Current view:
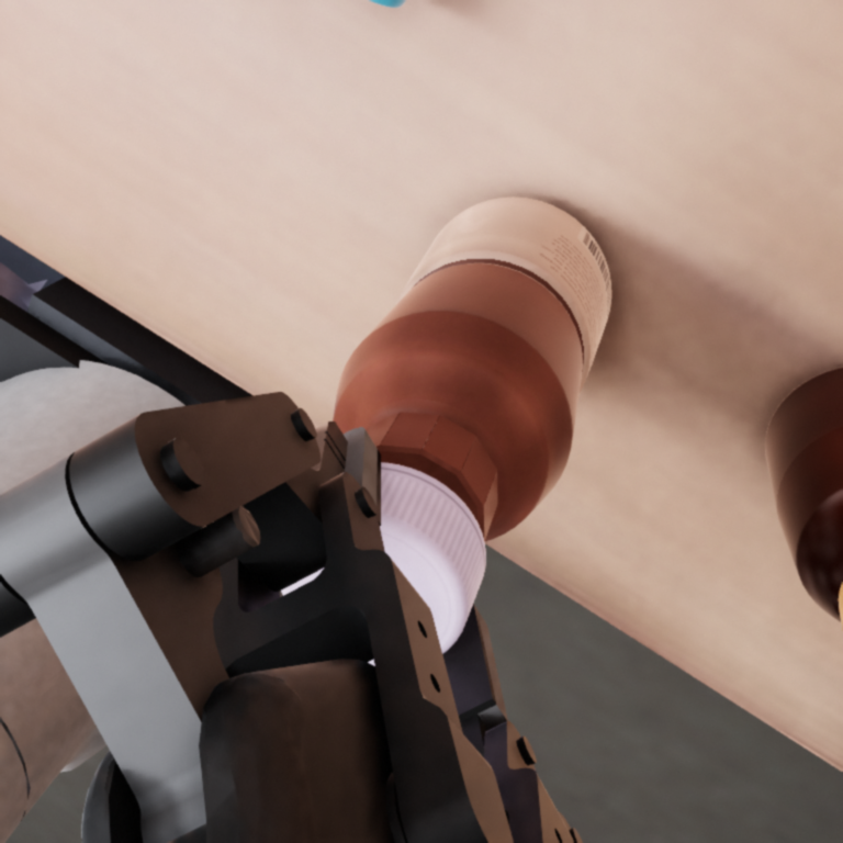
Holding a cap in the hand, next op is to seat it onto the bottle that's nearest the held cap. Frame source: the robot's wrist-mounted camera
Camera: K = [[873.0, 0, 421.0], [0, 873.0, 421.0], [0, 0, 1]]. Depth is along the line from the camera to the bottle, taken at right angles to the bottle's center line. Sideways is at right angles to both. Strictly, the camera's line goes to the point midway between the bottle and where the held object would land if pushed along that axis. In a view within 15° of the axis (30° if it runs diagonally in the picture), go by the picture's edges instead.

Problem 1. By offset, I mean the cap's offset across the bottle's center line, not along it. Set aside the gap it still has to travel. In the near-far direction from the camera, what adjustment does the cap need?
Move it nearer the camera.
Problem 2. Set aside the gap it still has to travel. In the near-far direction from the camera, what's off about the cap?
It's too far from the camera.
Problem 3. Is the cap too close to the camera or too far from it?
Too far
